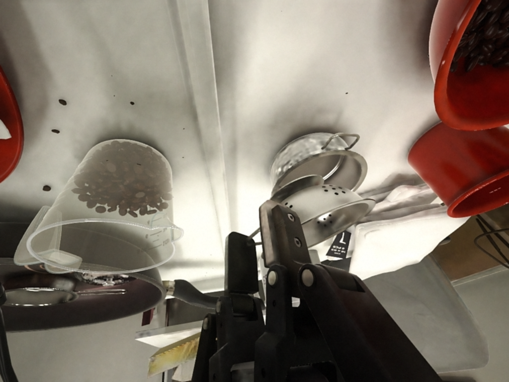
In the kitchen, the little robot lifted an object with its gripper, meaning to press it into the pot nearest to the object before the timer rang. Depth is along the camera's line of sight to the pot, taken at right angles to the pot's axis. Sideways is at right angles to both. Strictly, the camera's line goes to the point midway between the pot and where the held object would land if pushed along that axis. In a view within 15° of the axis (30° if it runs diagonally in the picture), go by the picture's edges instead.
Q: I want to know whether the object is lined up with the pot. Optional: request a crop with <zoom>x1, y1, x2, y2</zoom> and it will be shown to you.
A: <zoom>120, 70, 370, 320</zoom>
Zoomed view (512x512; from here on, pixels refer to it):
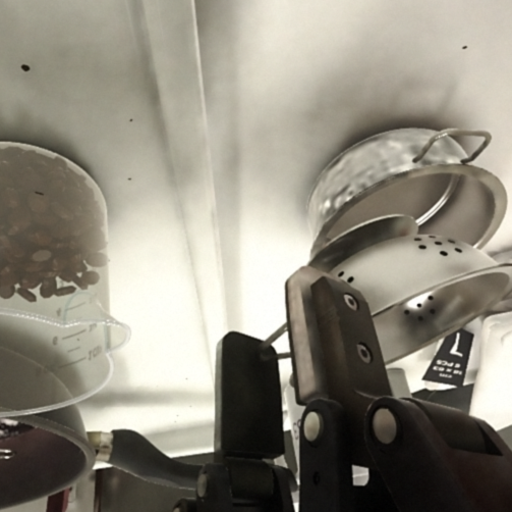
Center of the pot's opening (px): x=406, y=242
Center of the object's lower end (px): x=359, y=254
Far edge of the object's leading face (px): x=369, y=273
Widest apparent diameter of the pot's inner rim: 188 px
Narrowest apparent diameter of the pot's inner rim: 100 px
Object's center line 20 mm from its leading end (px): x=380, y=292
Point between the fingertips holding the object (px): x=279, y=313
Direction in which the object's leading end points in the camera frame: [-0.37, -0.80, 0.47]
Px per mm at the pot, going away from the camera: 1.1
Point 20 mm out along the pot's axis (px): x=422, y=274
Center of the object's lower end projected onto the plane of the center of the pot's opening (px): x=350, y=230
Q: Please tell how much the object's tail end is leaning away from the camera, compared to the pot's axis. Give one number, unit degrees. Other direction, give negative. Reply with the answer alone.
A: 11.5
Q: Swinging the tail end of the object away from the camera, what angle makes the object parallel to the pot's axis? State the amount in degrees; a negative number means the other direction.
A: -11.5
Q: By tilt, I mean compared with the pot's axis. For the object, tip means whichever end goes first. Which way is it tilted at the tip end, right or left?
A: left
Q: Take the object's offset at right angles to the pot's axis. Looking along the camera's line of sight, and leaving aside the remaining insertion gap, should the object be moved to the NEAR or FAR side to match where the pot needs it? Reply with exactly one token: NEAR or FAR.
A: FAR
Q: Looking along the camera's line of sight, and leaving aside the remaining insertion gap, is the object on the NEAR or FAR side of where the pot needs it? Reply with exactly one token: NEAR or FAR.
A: NEAR
